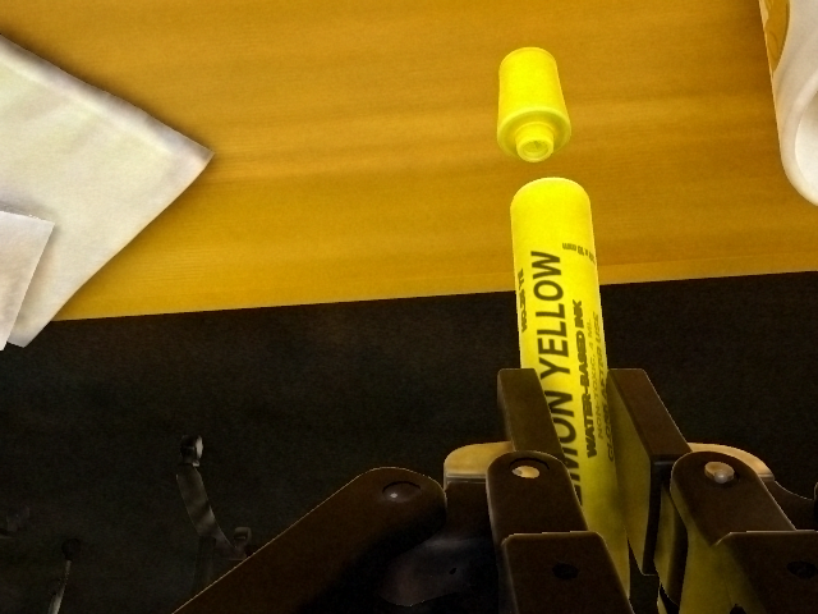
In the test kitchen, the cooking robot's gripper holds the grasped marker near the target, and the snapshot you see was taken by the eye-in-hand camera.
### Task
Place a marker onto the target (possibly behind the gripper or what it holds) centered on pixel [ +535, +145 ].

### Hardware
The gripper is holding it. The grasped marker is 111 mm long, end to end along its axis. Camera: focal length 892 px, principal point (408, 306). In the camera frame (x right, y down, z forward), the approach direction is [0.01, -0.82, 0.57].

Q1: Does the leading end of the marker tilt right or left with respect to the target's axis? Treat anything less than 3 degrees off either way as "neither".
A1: neither
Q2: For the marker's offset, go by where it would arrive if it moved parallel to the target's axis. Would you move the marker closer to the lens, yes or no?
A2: No
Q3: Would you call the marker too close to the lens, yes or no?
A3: Yes
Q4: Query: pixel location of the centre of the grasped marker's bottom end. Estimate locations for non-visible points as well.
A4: (549, 201)
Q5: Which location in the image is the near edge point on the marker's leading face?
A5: (546, 175)
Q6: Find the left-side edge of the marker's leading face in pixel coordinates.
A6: (510, 206)
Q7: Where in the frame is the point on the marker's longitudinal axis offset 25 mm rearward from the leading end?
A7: (557, 289)
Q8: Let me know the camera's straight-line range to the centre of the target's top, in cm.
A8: 22.8 cm
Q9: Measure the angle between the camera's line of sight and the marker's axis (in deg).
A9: 49
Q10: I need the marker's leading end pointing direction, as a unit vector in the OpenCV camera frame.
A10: [0.02, -0.83, 0.56]
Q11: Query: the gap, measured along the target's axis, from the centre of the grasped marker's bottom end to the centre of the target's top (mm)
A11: 21.1
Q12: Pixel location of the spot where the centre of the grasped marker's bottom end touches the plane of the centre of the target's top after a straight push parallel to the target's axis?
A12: (542, 136)
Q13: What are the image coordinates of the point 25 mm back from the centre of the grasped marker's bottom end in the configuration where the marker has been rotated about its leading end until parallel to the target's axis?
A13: (558, 289)
